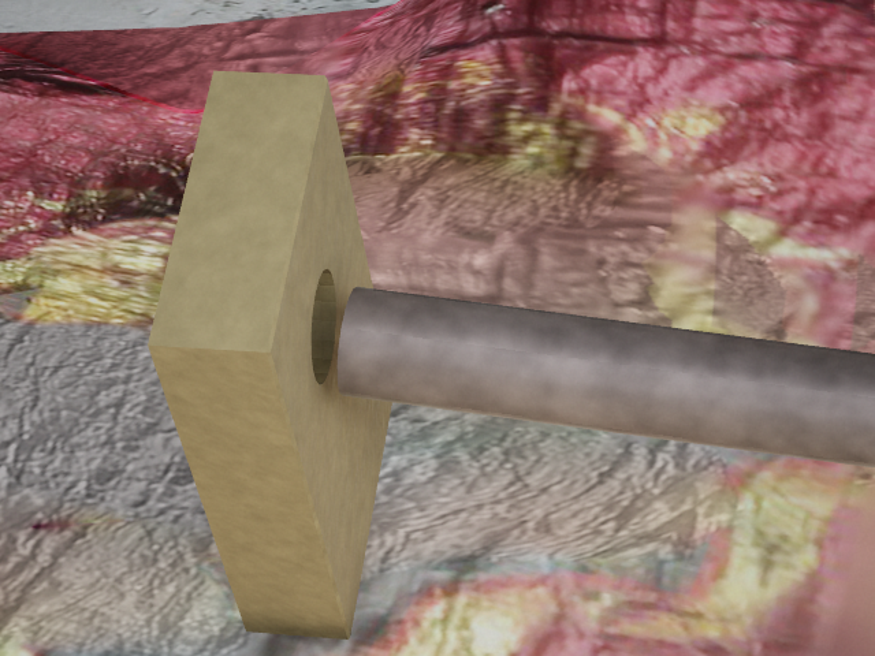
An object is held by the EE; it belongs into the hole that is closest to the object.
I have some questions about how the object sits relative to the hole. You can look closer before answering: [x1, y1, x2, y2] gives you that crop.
[240, 70, 740, 570]
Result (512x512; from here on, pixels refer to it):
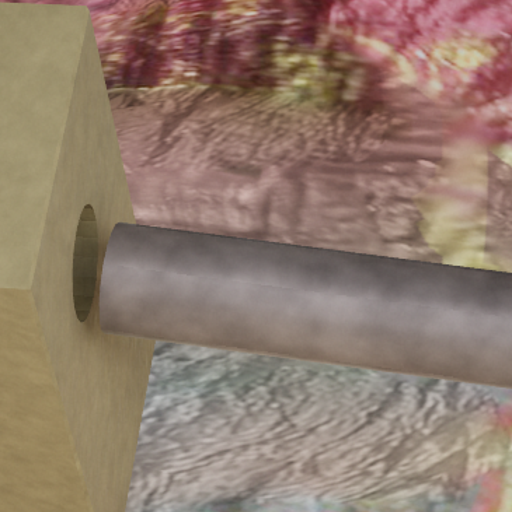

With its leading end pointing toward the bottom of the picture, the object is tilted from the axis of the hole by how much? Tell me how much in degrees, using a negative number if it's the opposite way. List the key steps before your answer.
Leading end at (111, 277)
50 mm back along its center line: (361, 310)
If it were straight, that would be at (362, 292)
The difference has a component of 18.5 px toward the bottom of the picture
At about 5.11 px/mm, that's 18.5 / 5.11 = 3.6 mm
Its rear end leans asin(3.6 / 50) = 4° that way, so its leading end points toward the top of the picture
Final answer: -4

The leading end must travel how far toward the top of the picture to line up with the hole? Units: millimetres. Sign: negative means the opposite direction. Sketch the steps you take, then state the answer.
Leading end at (111, 277), hole at (85, 263)
Gap along the axis ≈ 5.2 mm
Pushed straight in, it lands at (86, 276)
Its miss has a component of 13.1 px toward the bottom of the picture
Scale that way ≈ 5.04 px/mm
Offset = 13.1 / 5.04 = 2.6 mm
Final answer: 2.6

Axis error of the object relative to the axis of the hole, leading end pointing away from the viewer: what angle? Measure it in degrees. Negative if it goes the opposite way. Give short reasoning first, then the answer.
If it were straight, the object would be seen about 79° from end-on
It's seen about 79° from end-on
Its rear end leans 79 - 79 = 0°
Final answer: 0
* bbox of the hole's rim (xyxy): [72, 203, 97, 322]
